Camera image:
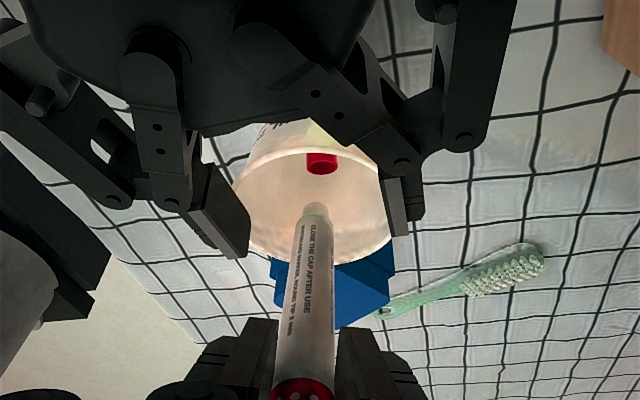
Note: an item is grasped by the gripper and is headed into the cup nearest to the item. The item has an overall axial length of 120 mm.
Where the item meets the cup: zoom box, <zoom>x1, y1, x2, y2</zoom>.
<zoom>180, 50, 490, 360</zoom>
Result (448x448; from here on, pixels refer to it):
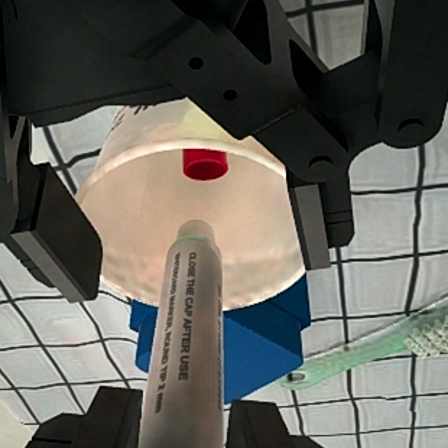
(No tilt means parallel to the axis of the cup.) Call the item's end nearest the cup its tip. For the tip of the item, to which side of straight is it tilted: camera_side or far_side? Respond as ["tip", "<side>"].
["tip", "far_side"]
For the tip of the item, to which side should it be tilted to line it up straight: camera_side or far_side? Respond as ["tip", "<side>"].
["tip", "camera_side"]
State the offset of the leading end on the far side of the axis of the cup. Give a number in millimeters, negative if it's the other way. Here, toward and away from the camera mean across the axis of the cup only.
-5
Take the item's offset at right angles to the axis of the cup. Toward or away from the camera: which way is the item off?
Toward the camera
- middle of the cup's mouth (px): (195, 239)
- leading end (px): (196, 236)
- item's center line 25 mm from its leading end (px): (192, 280)
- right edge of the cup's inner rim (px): (313, 245)
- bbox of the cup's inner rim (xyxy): [77, 150, 312, 308]
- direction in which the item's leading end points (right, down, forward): [0.03, -0.43, 0.90]
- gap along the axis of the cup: 3 mm
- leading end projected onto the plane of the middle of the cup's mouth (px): (196, 228)
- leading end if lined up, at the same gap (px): (195, 246)
